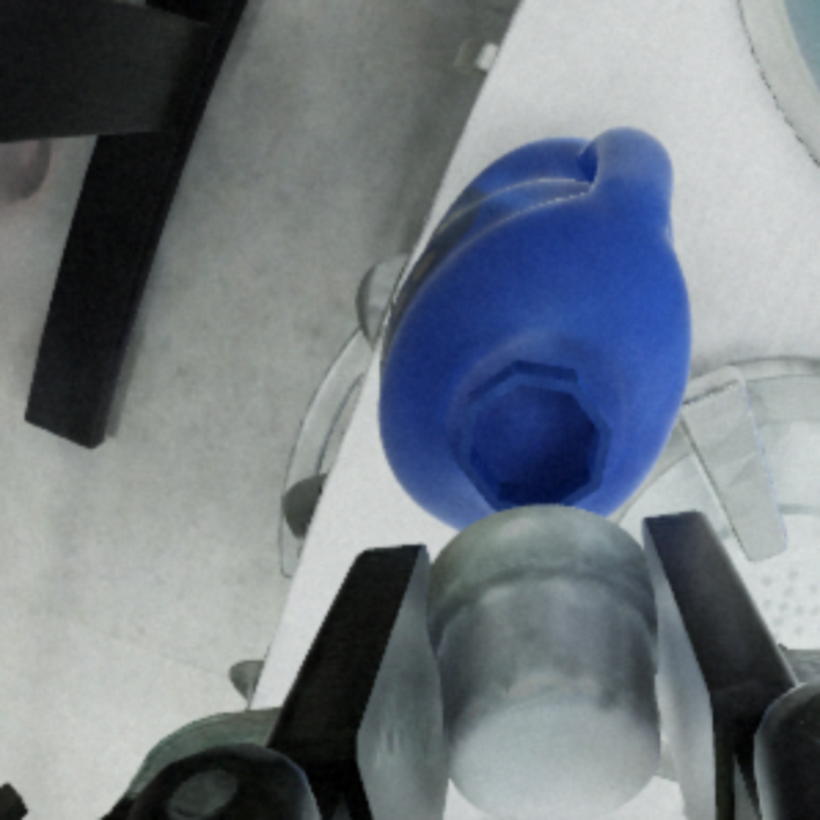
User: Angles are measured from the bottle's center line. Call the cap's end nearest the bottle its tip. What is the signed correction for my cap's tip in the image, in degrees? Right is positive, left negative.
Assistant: 2°

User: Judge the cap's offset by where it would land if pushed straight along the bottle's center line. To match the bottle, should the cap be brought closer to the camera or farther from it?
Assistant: Closer

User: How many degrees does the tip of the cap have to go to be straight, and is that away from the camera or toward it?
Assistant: 10°, away from the camera

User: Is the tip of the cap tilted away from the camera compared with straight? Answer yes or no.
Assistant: no

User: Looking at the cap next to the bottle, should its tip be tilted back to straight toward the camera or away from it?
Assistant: Its tip should be tilted back away from the camera.
